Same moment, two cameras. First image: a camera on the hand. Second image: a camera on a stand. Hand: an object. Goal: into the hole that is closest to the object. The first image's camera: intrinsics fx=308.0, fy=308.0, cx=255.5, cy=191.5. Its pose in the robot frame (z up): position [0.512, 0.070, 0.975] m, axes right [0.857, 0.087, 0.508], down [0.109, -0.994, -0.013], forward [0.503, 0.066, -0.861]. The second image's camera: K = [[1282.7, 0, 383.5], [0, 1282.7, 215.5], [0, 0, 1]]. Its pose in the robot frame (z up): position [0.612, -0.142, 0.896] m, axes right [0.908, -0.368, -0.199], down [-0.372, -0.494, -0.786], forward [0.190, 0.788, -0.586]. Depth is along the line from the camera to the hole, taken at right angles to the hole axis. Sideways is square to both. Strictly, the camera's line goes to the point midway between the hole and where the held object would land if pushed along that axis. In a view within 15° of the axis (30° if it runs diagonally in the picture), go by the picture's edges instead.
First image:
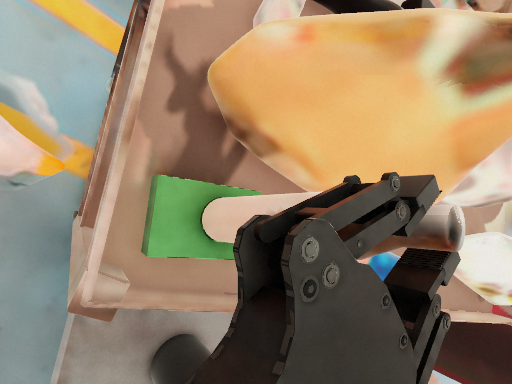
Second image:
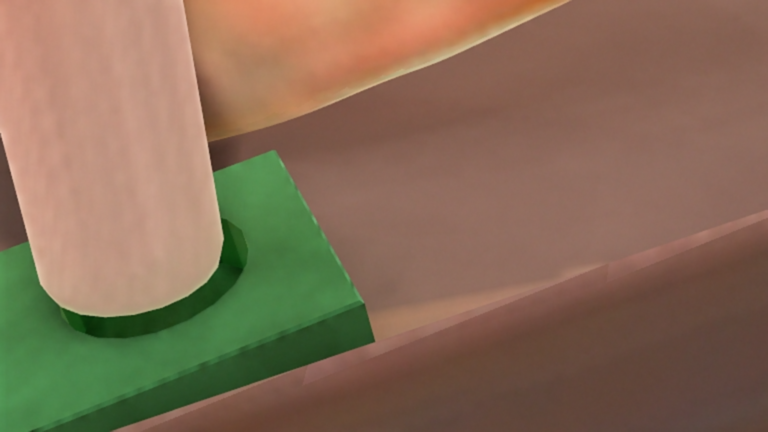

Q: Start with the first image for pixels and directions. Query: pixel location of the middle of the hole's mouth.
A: [222, 219]

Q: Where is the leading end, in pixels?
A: [220, 219]

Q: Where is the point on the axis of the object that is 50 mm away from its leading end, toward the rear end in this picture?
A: [262, 221]

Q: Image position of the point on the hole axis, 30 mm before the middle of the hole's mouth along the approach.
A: [240, 222]

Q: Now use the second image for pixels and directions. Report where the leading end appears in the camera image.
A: [134, 268]

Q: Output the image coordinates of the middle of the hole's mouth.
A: [153, 272]

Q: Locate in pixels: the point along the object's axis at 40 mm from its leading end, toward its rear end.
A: [93, 76]

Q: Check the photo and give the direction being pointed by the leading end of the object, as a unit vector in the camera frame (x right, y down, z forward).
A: [0.08, 0.86, 0.51]

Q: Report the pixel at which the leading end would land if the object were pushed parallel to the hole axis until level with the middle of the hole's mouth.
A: [138, 278]

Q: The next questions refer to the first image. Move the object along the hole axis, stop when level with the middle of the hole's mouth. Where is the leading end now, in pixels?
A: [219, 219]

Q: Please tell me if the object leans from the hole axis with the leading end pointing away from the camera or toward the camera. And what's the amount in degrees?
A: Toward, 8 degrees

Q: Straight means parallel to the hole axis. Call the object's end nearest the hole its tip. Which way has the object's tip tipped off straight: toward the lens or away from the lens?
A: Toward the lens, by 8°.

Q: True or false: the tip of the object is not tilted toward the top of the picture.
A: True

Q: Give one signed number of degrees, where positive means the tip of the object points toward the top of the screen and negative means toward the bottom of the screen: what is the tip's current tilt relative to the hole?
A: -4

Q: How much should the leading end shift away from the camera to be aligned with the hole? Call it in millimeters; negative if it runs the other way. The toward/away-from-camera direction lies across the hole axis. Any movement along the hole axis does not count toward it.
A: 3.0

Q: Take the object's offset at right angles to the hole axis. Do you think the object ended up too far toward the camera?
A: Yes

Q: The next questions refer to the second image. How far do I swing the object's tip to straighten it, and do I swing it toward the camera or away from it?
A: 3°, away from the camera

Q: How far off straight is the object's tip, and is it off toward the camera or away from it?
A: 3°, toward the camera
